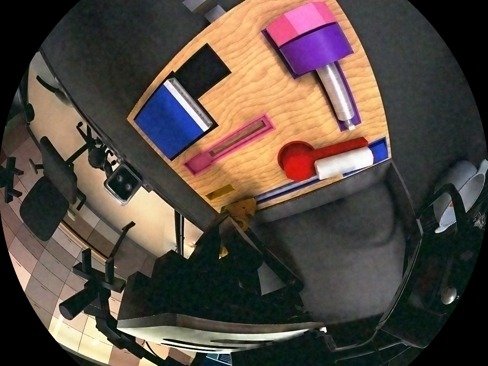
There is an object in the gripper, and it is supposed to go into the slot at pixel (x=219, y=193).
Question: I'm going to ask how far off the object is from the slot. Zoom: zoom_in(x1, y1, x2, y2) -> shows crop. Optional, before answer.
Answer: zoom_in(170, 150, 310, 290)
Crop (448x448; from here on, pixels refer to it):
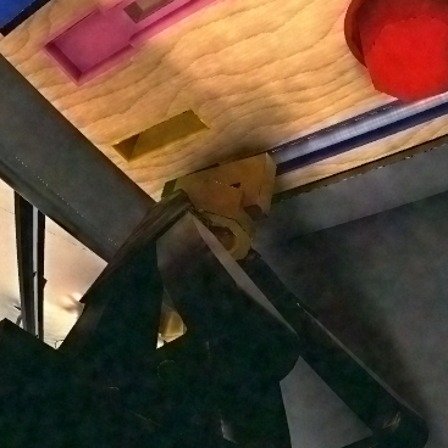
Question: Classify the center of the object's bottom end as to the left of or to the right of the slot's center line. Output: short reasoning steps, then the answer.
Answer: Leading end at (225, 172), slot at (157, 137)
Gap along the axis ≈ 9.9 mm
Pushed straight in, it lands at (230, 151)
Its miss has a component of 73.2 px to the right
Scale that way ≈ 2.85 px/mm
Offset = 73.2 / 2.85 = 25.7 mm
=> right
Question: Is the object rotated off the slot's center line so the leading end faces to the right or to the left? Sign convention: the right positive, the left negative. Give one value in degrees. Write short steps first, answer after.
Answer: Leading end at (225, 172)
20 mm back along its center line: (213, 218)
If it were straight, that would be at (214, 218)
The difference has a component of 1.2 px to the left
At about 3.19 px/mm, that's 1.2 / 3.19 = 0.4 mm
Its back end leans asin(0.4 / 20) = 1° that way, so its leading end points to the right
=> +1
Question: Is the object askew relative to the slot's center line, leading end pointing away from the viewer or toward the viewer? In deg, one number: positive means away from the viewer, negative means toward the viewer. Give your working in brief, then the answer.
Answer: Leading end at (225, 172)
20 mm back along its center line: (213, 218)
If it were straight, that would be at (214, 218)
The difference has a component of 0.3 px toward the viewer
At about 1.86 px/mm, that's 0.3 / 1.86 = 0.2 mm
Its back end leans asin(0.2 / 20) = 1° that way, so its leading end points away from the viewer
=> +1
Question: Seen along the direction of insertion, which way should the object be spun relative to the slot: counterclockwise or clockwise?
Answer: It should be spun counterclockwise.
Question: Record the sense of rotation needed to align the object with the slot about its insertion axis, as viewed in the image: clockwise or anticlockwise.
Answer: anticlockwise
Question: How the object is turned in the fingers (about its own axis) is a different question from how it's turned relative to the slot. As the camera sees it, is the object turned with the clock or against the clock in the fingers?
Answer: with
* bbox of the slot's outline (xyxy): [112, 109, 208, 162]
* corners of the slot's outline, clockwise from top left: (112, 146), (191, 109), (208, 128), (129, 162)
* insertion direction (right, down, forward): [0.15, -0.65, 0.74]
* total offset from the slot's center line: 26.1 mm
